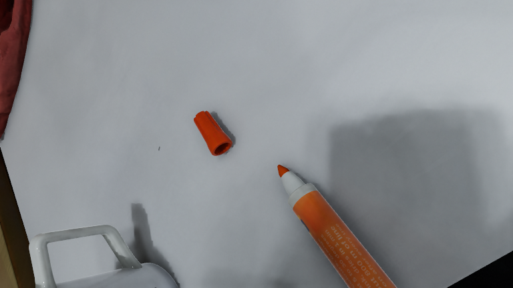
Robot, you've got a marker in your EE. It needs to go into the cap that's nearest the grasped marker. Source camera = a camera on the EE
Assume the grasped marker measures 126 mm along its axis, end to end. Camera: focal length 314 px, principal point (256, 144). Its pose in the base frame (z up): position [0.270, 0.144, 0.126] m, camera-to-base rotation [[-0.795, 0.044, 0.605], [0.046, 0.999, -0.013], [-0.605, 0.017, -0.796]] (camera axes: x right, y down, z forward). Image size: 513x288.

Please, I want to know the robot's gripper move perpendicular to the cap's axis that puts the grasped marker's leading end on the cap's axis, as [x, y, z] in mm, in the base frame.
[16.6, 13.5, 5.8]
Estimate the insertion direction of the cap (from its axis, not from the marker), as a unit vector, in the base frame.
[0.63, -0.78, 0.00]
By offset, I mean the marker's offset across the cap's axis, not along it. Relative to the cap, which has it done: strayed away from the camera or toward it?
toward
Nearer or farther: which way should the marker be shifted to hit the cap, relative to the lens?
Farther
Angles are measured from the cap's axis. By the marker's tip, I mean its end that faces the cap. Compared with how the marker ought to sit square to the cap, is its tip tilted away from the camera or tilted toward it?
Away from the camera
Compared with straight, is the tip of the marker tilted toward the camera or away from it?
The tip is tilted 12° away from the camera.
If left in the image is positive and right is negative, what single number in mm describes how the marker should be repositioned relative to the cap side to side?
+21.1 mm
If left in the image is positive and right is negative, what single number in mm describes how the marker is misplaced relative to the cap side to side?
-21.1 mm
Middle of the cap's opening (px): (222, 148)
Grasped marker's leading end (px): (278, 165)
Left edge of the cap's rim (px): (214, 153)
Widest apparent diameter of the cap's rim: 18 px
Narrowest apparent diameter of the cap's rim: 8 px
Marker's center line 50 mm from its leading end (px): (335, 239)
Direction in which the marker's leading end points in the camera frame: [-0.49, -0.65, 0.58]
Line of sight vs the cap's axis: 64°
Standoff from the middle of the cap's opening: 31.1 mm
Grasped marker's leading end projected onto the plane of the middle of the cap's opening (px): (248, 124)
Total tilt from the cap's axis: 12°
